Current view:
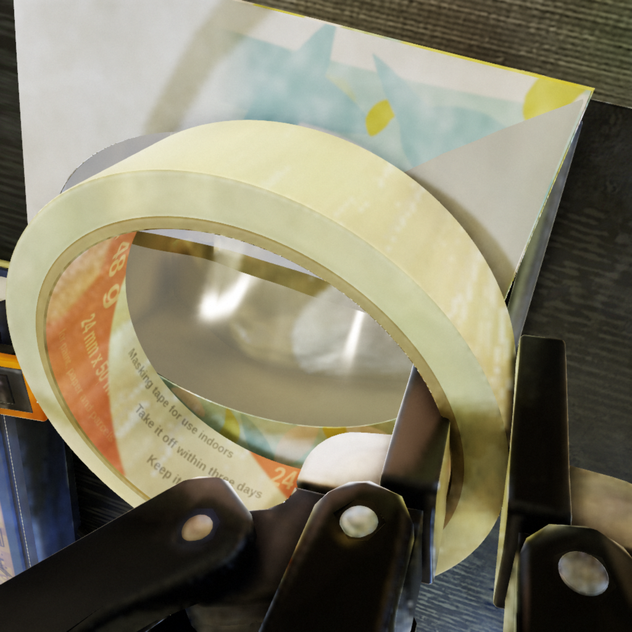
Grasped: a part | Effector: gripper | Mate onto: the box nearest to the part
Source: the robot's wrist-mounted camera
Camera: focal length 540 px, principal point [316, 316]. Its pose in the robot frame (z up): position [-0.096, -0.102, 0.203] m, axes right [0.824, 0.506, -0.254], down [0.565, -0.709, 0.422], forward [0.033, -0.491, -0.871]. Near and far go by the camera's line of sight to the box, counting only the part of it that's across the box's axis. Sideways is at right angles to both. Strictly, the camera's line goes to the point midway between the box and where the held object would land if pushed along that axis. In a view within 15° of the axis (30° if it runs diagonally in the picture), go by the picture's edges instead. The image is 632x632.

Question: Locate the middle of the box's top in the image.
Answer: [237, 289]

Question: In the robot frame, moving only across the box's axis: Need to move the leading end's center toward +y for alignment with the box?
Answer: no

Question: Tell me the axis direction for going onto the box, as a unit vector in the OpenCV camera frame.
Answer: [0.25, -0.42, 0.87]

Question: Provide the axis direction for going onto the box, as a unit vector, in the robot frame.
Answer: [0.00, 0.00, -1.00]

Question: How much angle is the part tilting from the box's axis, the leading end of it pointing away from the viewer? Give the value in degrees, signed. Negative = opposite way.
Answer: -10

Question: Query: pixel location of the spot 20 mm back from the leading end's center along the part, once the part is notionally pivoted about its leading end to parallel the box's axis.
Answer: [248, 398]

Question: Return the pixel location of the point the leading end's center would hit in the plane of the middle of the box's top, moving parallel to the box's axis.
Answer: [296, 325]

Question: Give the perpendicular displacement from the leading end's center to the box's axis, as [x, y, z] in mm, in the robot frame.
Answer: [-15.7, -0.9, 0.0]

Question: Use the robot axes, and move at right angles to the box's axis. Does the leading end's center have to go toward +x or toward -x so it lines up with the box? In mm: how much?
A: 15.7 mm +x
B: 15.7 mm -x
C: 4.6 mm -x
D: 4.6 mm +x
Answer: B

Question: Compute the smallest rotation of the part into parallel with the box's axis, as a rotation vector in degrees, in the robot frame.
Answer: [-10, 0, 0]

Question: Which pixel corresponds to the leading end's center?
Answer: [282, 346]

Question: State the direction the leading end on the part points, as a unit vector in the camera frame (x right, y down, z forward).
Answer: [0.34, -0.55, 0.77]

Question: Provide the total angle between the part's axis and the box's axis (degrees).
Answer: 10 deg
